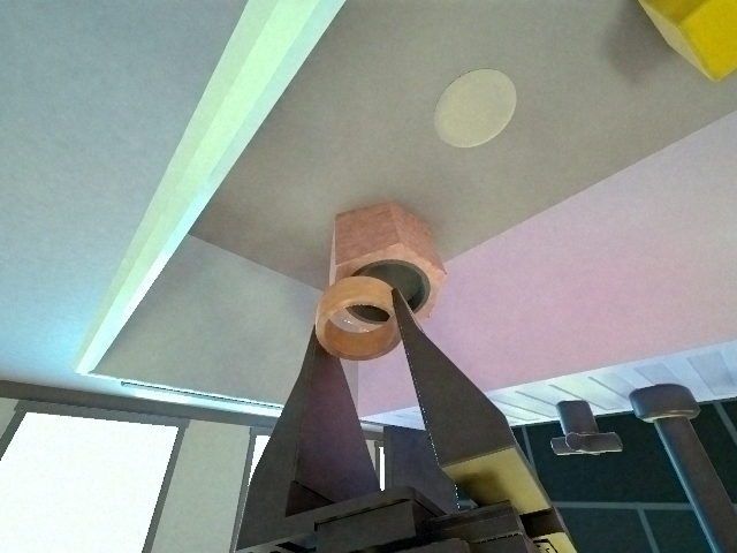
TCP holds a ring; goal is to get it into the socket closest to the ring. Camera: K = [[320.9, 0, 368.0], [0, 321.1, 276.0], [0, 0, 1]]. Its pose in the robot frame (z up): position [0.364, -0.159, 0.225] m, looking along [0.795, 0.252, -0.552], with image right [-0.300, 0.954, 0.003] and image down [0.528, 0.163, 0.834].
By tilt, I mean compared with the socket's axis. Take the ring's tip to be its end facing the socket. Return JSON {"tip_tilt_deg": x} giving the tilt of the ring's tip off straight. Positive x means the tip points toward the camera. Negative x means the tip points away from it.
{"tip_tilt_deg": -4}

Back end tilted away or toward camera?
toward

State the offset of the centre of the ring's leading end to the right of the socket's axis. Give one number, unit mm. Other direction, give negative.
-15

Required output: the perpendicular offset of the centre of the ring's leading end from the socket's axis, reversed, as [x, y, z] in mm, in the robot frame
[-0.5, 15.8, -0.2]

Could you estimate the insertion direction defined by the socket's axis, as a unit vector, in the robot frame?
[0.30, 0.00, -0.96]

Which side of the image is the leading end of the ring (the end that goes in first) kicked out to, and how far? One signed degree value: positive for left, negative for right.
-2°

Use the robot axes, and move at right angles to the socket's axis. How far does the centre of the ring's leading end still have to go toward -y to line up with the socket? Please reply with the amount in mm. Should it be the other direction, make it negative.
-16

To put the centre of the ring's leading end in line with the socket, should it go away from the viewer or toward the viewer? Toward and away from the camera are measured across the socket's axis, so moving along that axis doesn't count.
away

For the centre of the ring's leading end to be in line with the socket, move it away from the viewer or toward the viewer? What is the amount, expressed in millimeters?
6 mm away
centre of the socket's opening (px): (386,294)
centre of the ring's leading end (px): (359,308)
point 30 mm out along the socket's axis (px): (395,339)
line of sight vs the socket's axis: 44°
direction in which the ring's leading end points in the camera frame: [-0.05, -0.59, 0.81]

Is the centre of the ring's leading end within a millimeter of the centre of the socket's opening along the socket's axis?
no
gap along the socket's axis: 13 mm
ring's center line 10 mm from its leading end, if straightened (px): (361,324)
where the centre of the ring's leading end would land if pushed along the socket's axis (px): (357,291)
